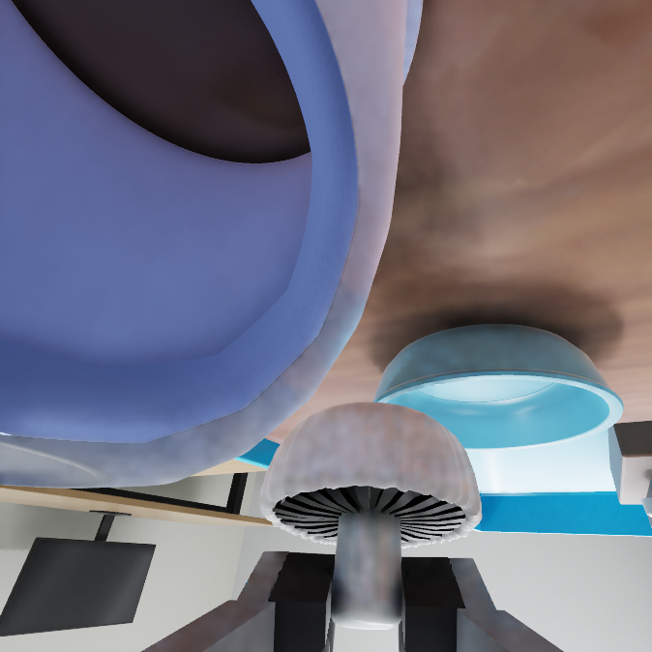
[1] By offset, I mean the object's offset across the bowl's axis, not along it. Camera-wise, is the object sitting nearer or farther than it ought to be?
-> nearer
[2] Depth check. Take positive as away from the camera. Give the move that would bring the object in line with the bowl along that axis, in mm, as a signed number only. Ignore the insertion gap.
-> +27.8
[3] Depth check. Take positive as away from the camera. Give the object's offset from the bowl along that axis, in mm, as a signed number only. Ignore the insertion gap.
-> -27.8
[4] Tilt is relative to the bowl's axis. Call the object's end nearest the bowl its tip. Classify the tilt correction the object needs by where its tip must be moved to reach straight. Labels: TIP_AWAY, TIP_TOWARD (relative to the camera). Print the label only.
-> TIP_TOWARD
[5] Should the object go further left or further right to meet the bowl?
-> right
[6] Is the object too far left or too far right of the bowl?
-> left
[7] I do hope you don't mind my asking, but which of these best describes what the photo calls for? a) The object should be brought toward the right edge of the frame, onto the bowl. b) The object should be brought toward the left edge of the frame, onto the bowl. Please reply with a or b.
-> a
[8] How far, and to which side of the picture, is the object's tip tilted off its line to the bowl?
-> 2° to the left
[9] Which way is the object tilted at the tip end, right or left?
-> Left
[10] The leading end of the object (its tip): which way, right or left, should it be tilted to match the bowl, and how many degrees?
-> Right, 2°
